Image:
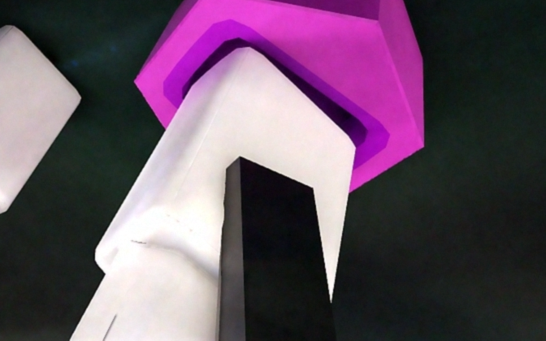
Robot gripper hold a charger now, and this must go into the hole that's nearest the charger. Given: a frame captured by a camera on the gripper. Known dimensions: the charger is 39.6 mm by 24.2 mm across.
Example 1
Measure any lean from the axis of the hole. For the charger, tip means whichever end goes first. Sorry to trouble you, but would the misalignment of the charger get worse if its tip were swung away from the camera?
Yes
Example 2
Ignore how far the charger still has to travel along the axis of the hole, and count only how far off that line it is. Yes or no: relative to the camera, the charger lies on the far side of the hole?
No
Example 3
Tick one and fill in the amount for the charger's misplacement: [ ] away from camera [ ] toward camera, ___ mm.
Toward camera, 2 mm
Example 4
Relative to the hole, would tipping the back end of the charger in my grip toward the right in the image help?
Yes
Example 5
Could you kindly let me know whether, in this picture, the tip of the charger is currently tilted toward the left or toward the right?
The tip is tilted toward the right.
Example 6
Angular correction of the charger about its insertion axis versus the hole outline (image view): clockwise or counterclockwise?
counterclockwise
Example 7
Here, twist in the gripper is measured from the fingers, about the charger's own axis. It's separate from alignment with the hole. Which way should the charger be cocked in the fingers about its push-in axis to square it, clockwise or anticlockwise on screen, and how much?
anticlockwise, 8°
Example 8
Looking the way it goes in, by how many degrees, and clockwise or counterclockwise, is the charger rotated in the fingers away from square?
It's rotated 8° clockwise away from square.
